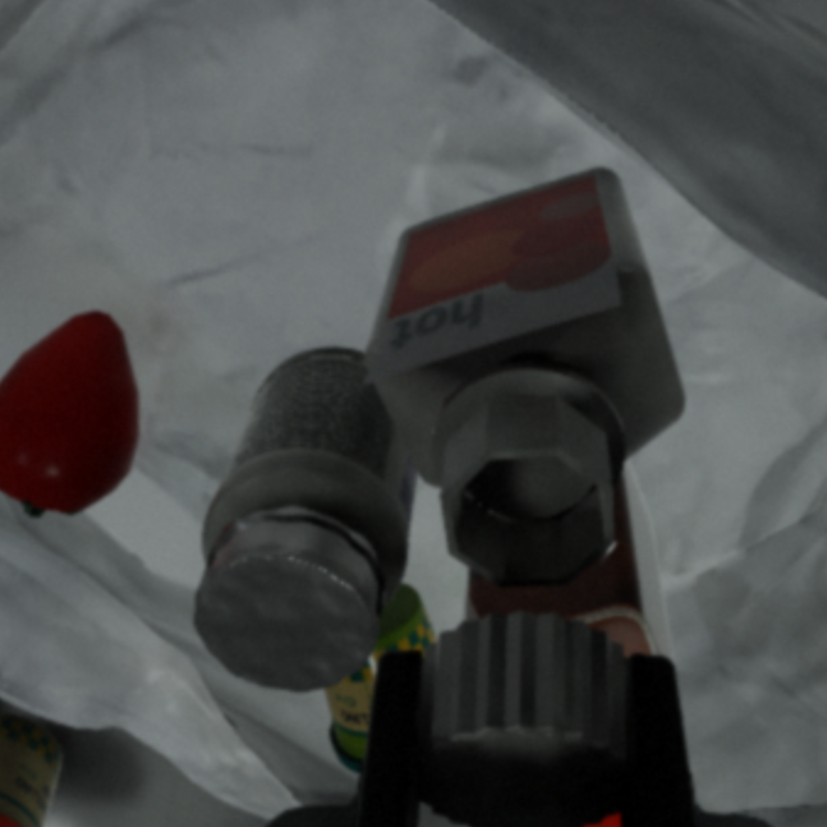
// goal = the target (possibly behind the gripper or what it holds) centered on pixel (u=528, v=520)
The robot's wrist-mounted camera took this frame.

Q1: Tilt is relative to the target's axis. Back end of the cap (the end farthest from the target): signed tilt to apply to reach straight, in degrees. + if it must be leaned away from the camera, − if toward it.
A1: -11°

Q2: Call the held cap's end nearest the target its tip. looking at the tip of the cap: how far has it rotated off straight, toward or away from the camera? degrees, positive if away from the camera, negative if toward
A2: -11°

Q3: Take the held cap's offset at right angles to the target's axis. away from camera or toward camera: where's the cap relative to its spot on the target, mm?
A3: away from camera, 17.0 mm

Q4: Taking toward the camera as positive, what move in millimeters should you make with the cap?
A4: 17.0 mm
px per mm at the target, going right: 6.6
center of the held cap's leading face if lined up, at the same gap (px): x=528, y=591
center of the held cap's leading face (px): x=525, y=678
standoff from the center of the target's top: 16.6 mm
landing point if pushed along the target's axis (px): x=525, y=605

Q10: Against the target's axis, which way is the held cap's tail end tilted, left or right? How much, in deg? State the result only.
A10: left, 1°
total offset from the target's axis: 17.0 mm
